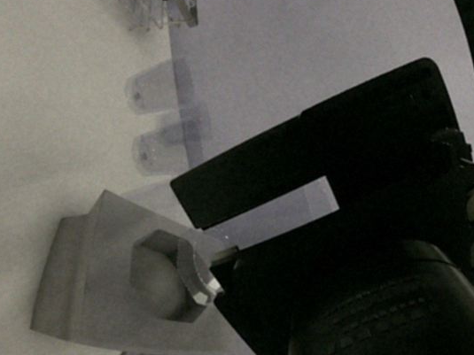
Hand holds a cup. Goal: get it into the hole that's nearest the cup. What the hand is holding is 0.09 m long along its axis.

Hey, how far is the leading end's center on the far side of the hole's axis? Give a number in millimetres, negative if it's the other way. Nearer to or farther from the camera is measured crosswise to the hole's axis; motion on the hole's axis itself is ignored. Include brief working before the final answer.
Leading end at (208, 264), hole at (174, 274)
Gap along the axis ≈ 23.2 mm
Pushed straight in, it lands at (189, 275)
Its miss has a component of 13.2 px farther from the camera
Scale that way ≈ 0.96 px/mm
Offset = 13.2 / 0.96 = 13.8 mm
So: 13.8
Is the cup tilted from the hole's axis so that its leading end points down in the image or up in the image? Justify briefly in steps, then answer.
Leading end at (208, 264)
10 mm back along its center line: (219, 261)
If it were straight, that would be at (218, 259)
The difference has a component of 2.5 px down in the image
At about 1.43 px/mm, that's 2.5 / 1.43 = 1.7 mm
Its rear end leans asin(1.7 / 10) = 10° that way, so its leading end points up in the image
So: Up
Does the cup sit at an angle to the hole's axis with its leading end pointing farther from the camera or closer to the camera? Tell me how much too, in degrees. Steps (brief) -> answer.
Leading end at (208, 264)
10 mm back along its center line: (219, 261)
If it were straight, that would be at (218, 259)
The difference has a component of 0.5 px farther from the camera
At about 0.9 px/mm, that's 0.5 / 0.9 = 0.6 mm
Its rear end leans asin(0.6 / 10) = 3° that way, so its leading end points closer to the camera
So: Closer, 3°
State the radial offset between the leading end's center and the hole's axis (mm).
14.9 mm
